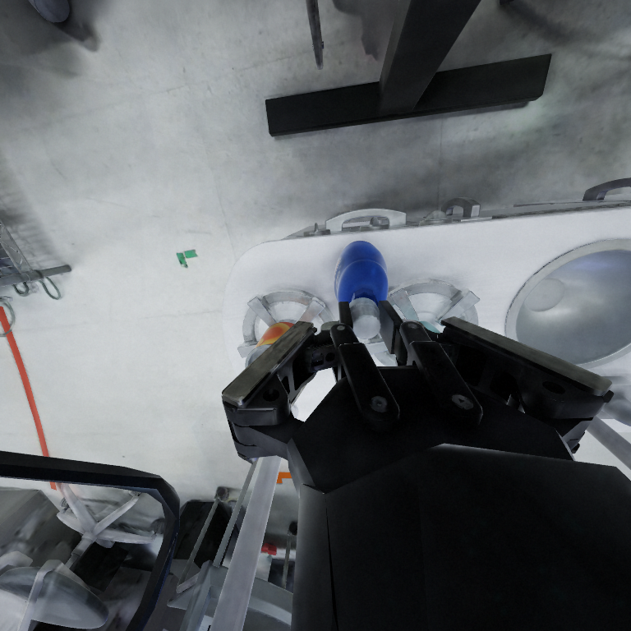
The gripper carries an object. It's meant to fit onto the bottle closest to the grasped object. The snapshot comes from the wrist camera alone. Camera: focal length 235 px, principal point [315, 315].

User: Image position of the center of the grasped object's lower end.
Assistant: [361, 312]

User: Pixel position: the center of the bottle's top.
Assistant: [364, 304]

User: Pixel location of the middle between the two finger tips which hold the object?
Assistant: [362, 313]

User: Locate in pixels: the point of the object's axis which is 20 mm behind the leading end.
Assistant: [365, 325]

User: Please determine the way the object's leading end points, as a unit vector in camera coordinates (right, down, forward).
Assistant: [0.03, -0.44, 0.90]

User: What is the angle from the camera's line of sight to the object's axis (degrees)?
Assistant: 27.1 deg

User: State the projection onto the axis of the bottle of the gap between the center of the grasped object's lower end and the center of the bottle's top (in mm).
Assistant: 3.0 mm

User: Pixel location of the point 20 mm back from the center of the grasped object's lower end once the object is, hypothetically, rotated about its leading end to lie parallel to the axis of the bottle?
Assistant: [363, 324]

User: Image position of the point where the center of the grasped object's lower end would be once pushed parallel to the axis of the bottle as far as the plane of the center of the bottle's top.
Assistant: [361, 310]

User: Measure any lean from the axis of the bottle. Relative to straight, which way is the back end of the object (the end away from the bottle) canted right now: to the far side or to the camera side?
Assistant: Far side

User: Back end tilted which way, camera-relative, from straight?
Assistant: Away from the camera.

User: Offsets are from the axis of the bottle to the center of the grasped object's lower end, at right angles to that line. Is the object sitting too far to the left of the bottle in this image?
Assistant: Yes

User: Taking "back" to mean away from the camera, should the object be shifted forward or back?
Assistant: forward

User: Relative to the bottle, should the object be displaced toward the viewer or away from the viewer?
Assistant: Toward the viewer
